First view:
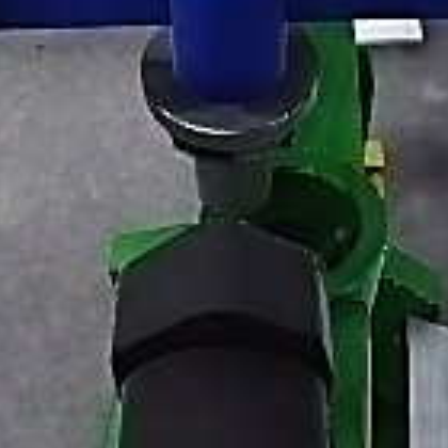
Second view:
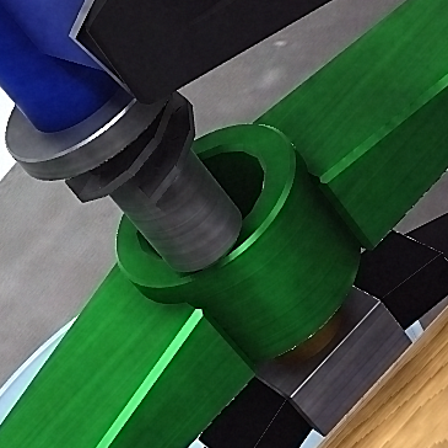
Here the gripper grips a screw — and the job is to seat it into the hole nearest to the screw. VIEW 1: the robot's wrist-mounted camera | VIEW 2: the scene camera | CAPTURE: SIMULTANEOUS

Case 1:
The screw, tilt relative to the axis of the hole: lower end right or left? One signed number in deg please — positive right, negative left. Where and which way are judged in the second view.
-1
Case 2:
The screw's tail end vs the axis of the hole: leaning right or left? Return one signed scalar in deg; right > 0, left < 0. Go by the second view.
1
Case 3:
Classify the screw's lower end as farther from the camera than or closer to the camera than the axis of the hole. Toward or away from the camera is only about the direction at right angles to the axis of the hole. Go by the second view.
closer
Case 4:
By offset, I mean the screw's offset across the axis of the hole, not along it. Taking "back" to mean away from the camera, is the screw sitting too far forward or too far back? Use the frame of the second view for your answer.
too far forward
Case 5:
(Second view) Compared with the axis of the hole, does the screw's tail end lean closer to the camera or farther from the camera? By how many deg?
0°
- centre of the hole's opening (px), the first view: (293, 220)
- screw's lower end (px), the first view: (233, 190)
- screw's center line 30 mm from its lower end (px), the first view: (229, 64)
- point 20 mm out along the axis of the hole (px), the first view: (298, 141)
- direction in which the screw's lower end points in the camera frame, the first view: [0.07, 0.69, 0.72]
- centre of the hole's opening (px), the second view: (200, 201)
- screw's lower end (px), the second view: (209, 244)
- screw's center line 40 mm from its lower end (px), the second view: (35, 31)
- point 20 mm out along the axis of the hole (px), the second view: (120, 105)
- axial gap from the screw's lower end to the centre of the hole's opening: 0.7 mm
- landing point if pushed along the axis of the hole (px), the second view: (211, 247)
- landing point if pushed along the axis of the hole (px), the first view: (234, 192)
